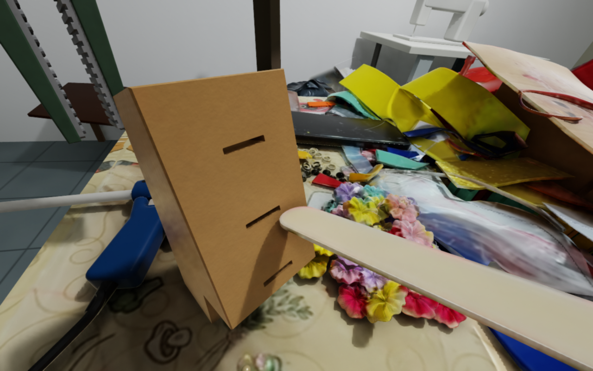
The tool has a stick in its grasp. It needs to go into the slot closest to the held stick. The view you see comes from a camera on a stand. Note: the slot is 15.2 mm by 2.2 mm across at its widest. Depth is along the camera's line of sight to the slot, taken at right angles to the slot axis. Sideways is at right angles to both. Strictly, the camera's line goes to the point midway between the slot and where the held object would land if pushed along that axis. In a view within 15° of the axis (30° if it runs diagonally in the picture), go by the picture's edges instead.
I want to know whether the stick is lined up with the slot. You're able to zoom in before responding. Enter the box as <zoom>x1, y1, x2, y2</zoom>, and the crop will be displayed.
<zoom>190, 110, 400, 320</zoom>
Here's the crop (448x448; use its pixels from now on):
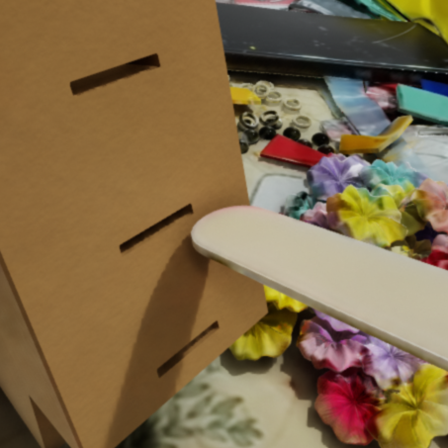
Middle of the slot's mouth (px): (158, 228)
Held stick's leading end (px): (206, 218)
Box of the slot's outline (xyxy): [118, 202, 193, 256]
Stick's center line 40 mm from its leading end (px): (426, 307)
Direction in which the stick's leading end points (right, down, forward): [-0.69, -0.18, 0.70]
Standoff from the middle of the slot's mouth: 1.8 mm
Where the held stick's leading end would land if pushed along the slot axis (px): (199, 216)
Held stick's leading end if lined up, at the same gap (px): (164, 231)
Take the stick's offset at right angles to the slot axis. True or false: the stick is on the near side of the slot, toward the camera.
False
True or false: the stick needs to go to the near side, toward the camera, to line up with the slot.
True
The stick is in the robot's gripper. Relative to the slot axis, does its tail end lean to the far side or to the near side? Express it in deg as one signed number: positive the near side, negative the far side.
0.2
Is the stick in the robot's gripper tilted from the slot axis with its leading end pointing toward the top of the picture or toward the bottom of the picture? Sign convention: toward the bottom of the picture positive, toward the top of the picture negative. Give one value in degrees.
-0.1
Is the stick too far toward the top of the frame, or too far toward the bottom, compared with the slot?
Too far toward the top
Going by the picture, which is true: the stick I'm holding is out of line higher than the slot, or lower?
higher
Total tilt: 0.2°
